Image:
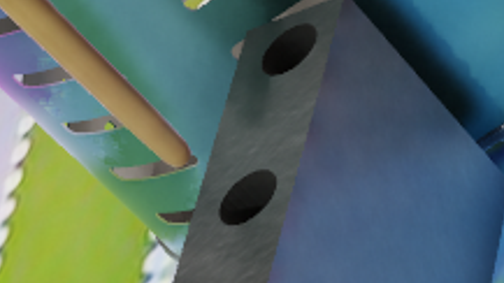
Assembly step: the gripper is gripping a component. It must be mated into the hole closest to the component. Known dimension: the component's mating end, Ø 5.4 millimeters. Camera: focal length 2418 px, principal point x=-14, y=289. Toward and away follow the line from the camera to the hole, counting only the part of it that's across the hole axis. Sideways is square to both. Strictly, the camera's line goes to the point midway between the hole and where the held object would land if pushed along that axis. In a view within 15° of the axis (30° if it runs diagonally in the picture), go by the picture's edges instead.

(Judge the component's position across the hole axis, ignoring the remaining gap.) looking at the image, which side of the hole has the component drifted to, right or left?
left
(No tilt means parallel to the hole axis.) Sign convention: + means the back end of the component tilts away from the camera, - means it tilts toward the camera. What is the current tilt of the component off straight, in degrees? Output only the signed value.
+3
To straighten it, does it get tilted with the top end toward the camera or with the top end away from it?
Top toward
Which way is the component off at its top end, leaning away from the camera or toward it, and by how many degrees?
Away from the camera, 3°
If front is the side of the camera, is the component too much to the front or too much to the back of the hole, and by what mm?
Too much to the back, 1.3 mm.
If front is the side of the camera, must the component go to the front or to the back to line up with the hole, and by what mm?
To the front, 1.3 mm.
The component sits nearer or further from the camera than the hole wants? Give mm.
Further, 1.3 mm.
